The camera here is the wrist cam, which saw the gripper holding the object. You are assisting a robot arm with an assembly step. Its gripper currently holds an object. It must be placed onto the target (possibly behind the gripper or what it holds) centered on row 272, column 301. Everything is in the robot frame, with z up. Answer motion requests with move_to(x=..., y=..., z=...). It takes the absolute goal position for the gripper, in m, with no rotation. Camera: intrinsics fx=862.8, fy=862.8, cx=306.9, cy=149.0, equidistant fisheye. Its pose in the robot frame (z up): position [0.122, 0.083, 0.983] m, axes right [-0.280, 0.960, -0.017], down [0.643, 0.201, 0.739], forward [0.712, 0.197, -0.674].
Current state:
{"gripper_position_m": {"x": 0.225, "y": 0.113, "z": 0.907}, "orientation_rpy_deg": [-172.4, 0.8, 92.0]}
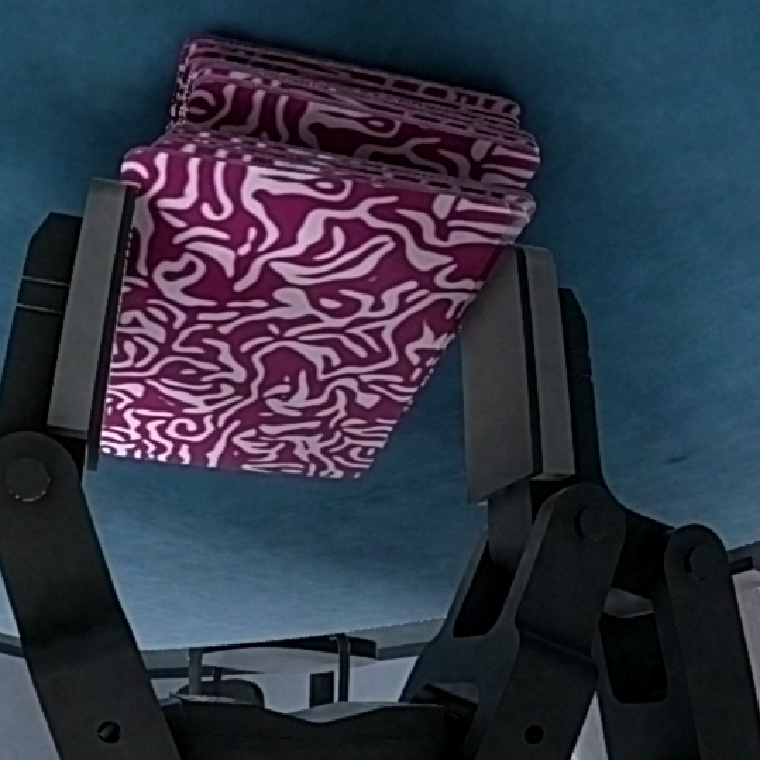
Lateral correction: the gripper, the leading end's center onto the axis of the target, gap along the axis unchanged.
move_to(x=0.225, y=0.116, z=0.907)
